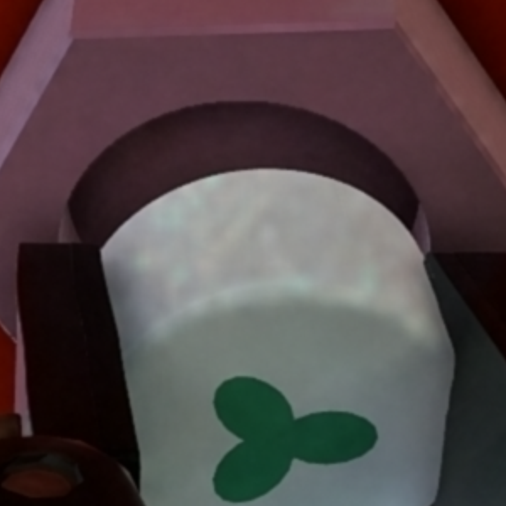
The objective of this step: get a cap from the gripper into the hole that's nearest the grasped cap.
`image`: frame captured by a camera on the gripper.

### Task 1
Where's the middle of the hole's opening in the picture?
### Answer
(242, 255)

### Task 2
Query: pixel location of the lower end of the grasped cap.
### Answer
(252, 311)

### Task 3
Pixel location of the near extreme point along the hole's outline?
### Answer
(239, 100)

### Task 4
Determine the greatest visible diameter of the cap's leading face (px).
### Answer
356

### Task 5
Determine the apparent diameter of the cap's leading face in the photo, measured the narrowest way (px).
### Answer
281

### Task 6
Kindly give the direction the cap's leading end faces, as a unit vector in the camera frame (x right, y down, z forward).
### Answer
[-0.01, -0.47, 0.88]

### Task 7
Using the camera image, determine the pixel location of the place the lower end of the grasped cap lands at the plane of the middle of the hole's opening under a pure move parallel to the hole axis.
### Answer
(252, 280)

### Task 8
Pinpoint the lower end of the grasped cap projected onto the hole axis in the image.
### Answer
(242, 286)

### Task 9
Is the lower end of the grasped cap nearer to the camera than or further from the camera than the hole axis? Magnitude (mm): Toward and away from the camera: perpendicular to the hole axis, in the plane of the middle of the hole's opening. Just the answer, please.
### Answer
2.7 mm further

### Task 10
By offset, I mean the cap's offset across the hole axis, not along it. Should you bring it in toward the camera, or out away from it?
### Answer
In toward the camera

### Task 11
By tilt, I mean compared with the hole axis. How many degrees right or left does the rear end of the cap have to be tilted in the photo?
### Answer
7° left.
